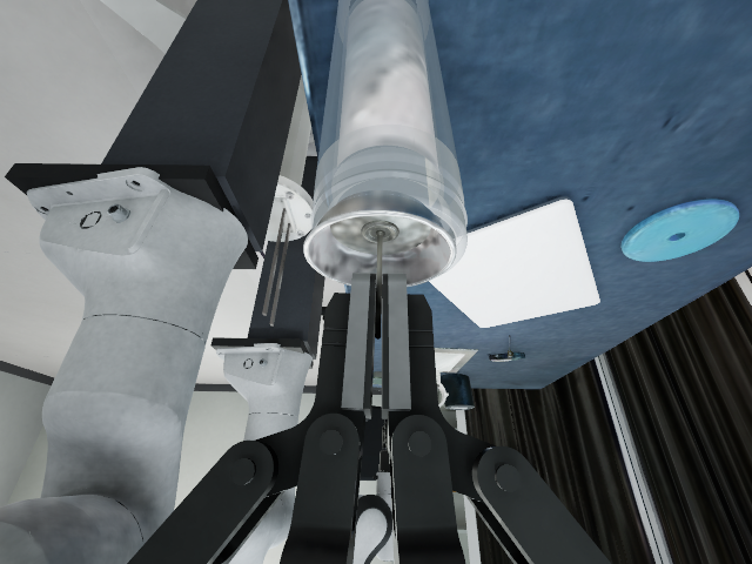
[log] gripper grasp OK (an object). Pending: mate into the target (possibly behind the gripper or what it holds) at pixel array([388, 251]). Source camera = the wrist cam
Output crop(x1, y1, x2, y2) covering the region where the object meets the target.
crop(100, 0, 530, 430)
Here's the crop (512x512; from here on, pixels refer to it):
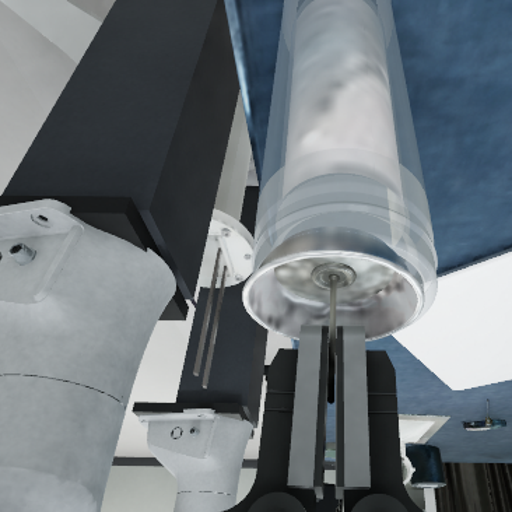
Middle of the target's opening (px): (344,298)
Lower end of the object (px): (334,261)
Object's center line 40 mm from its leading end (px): (331,399)
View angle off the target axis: 55°
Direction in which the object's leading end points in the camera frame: [0.02, -0.90, 0.44]
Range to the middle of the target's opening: 14.2 cm
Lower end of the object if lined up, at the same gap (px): (344,311)
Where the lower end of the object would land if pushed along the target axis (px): (334,247)

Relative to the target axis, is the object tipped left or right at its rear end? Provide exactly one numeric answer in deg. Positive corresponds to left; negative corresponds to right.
0

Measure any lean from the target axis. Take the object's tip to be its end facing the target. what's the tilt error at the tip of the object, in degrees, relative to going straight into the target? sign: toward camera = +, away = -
+4°

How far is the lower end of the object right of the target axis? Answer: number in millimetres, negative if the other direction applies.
-3.2

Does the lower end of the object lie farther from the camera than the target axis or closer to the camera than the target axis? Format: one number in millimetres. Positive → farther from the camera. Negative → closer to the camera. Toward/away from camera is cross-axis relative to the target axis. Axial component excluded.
-25.4
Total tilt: 4°
